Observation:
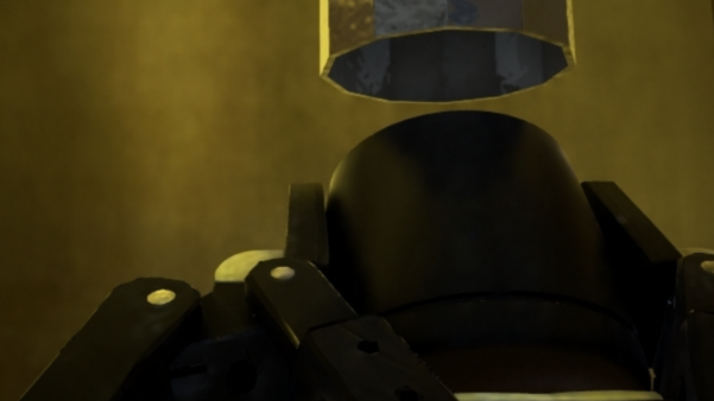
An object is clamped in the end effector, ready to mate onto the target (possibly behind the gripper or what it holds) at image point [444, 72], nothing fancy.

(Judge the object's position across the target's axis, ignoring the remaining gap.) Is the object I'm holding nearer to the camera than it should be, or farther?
It's farther than it should be.
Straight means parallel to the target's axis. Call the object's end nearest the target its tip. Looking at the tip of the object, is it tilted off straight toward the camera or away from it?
Away
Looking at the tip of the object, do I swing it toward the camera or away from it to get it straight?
Toward
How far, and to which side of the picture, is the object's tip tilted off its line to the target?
5.3° to the left
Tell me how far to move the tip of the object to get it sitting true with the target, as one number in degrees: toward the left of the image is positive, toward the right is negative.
-5.3°
